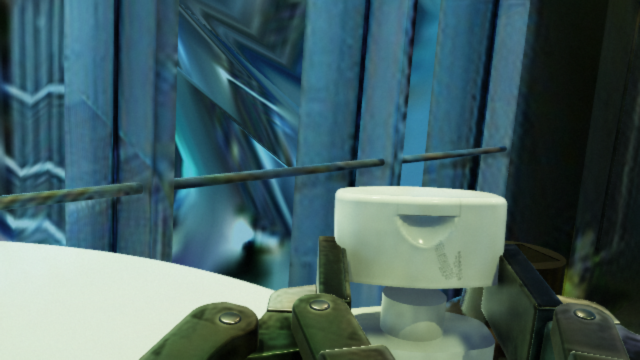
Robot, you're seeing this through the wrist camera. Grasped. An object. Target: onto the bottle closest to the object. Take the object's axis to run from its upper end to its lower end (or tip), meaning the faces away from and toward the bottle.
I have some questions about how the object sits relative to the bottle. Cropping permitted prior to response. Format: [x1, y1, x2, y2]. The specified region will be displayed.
[260, 100, 520, 360]
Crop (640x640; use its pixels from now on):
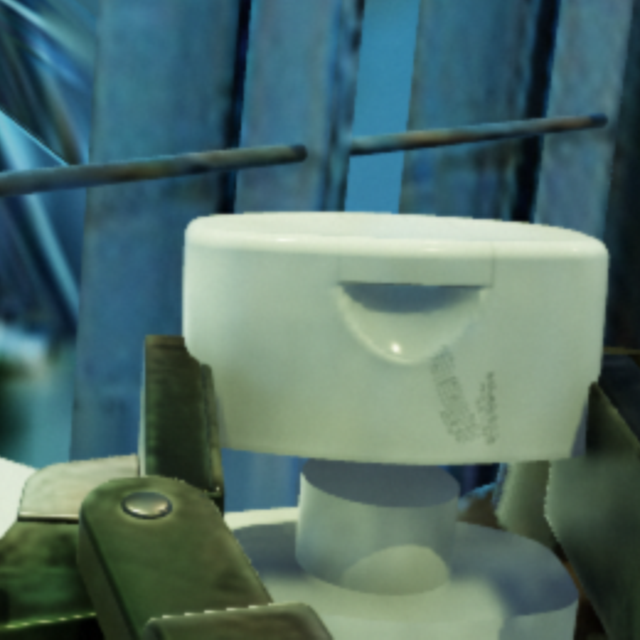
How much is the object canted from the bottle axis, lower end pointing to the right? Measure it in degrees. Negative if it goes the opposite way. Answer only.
+2
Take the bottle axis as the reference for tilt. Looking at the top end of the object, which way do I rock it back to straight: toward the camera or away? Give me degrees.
Toward the camera, 5°
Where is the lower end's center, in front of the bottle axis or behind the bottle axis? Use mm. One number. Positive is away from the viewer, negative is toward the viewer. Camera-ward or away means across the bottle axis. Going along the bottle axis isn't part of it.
-0.3
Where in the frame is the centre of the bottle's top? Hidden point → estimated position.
[380, 475]
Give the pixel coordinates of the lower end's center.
[383, 429]
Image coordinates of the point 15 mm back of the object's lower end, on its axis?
[388, 299]
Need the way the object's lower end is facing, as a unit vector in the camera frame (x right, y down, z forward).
[-0.03, 1.00, 0.09]
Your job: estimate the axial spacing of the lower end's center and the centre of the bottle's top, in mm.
5.6 mm
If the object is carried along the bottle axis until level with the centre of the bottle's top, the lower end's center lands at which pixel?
[378, 476]
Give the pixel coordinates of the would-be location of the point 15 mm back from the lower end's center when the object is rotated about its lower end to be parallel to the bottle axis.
[394, 302]
